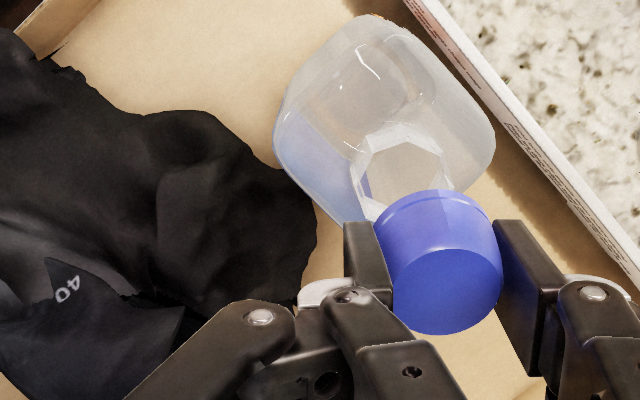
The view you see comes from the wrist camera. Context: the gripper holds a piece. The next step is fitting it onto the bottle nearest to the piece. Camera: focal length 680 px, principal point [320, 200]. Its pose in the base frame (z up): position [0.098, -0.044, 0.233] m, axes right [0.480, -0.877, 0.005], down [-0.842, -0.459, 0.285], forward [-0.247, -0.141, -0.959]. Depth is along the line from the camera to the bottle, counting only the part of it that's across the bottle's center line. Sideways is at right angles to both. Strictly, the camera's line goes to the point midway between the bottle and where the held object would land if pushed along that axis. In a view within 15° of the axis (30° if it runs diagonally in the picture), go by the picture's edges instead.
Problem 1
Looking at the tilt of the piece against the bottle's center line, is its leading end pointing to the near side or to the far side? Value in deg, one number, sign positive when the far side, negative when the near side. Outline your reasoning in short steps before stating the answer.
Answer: Leading end at [428, 240]
20 mm back along its center line: [444, 289]
If it were straight, that would be at [442, 271]
The difference has a component of 18.7 px to the far side
At about 4.03 px/mm, that's 18.7 / 4.03 = 4.6 mm
Its rear end leans asin(4.6 / 20) = 13° that way, so its leading end points to the near side
Answer: -13
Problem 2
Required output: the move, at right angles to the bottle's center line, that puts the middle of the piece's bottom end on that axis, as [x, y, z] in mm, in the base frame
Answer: [8.6, 11.8, 0.0]
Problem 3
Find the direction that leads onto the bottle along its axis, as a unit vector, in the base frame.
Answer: [0.00, 0.00, -1.00]
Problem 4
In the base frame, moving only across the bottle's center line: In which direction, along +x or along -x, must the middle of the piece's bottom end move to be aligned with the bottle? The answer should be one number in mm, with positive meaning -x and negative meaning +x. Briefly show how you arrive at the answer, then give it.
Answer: Move right ≈ 0.2 mm, along [0.81, -0.58, 0.00]
Move to the far side ≈ -14.6 mm, along [-0.58, -0.81, 0.00]
x: 0.2 × 0.81 + -14.6 × -0.58 = 8.6 mm
Answer: -8.6
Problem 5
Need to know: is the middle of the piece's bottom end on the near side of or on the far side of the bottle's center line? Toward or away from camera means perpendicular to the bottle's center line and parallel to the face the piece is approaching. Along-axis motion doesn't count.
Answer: Far side
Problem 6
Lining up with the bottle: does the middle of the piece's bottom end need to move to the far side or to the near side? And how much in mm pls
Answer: 14.6 mm to the near side
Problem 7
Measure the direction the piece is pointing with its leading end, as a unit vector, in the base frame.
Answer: [0.19, 0.15, -0.97]
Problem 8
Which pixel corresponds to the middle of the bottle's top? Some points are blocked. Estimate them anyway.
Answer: [403, 185]
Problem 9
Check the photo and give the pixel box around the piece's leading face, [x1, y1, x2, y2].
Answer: [367, 187, 490, 289]
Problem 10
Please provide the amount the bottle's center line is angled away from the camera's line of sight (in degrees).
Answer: 17
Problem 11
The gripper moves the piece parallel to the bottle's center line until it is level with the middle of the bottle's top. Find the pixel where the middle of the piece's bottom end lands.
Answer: [425, 233]
